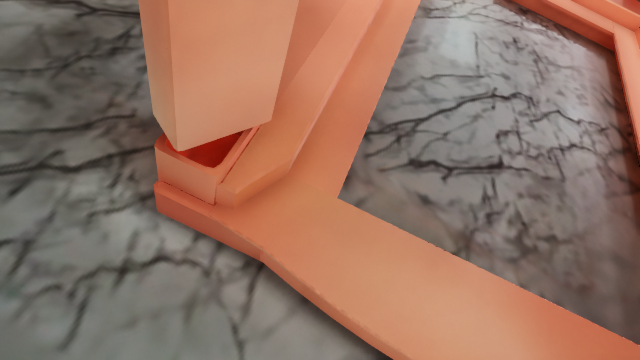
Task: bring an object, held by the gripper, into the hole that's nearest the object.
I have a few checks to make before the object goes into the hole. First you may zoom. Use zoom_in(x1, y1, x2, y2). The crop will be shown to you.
zoom_in(150, 20, 380, 250)
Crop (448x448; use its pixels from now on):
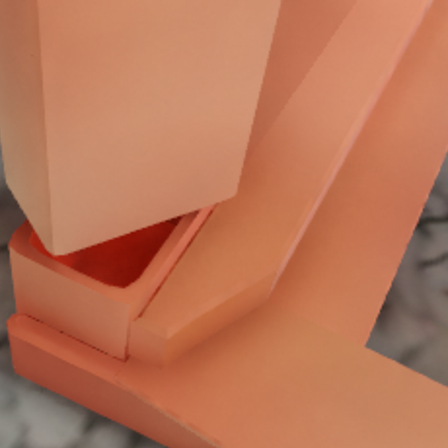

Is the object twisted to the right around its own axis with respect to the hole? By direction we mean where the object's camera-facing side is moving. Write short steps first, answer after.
Across its lower end, its midline runs from [25, 215] to [212, 158]
Matched to the hole, that would run from [69, 253] to [172, 127]
So it's rolled about 33° to the left
Final answer: No

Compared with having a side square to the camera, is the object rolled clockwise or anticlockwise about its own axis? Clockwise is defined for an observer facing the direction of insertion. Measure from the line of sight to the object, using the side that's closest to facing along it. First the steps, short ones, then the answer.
Across its lower end, its midline runs from [25, 215] to [212, 158]
Square to the camera, that would run from [17, 174] to [226, 194]
So it's rolled about 30° anticlockwise
Final answer: Anticlockwise

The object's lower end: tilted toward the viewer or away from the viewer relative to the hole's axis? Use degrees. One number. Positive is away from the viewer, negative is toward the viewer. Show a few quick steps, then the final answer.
If it were straight, the object would be seen about 42° from end-on
It's seen about 42° from end-on
Its top leans 42 - 42 = 0°
Final answer: 0

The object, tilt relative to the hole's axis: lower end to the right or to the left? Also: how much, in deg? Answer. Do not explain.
1 degree right
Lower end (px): [125, 185]
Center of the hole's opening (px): [128, 200]
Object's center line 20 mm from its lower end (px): [130, 98]
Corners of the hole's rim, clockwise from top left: [128, 119], [221, 164], [127, 296], [18, 243]
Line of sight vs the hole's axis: 41 degrees
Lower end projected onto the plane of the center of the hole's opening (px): [124, 199]
